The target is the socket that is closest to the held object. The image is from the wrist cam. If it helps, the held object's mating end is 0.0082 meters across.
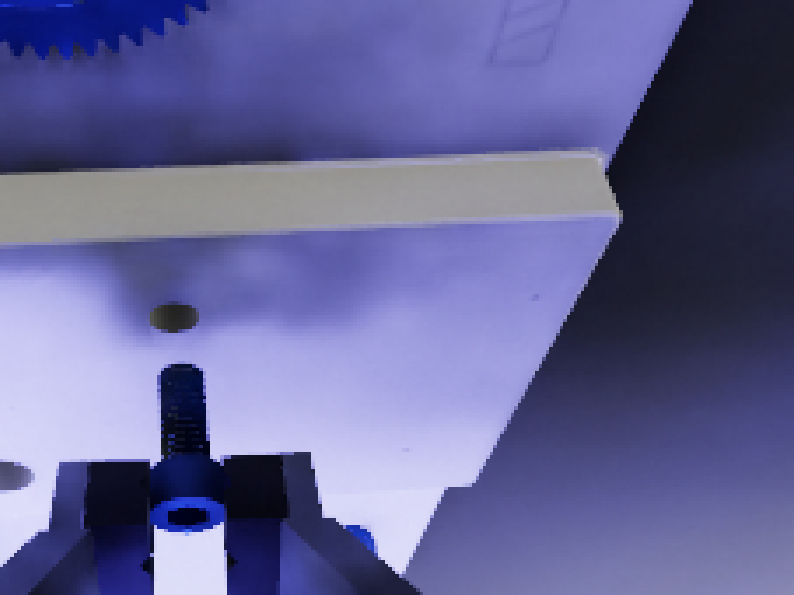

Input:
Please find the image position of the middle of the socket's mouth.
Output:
x=174, y=318
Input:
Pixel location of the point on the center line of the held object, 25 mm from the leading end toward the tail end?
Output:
x=186, y=499
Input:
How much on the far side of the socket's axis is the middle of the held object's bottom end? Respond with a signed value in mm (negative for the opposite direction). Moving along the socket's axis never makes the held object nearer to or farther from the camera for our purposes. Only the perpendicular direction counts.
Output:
4.4
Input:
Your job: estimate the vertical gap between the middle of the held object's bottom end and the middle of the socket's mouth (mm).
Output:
9.2 mm
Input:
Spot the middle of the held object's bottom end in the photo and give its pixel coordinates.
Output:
x=181, y=374
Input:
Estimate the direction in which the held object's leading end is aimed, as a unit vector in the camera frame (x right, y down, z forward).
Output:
[-0.07, -0.81, 0.58]
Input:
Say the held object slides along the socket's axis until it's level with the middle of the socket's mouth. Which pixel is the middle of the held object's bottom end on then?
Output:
x=178, y=332
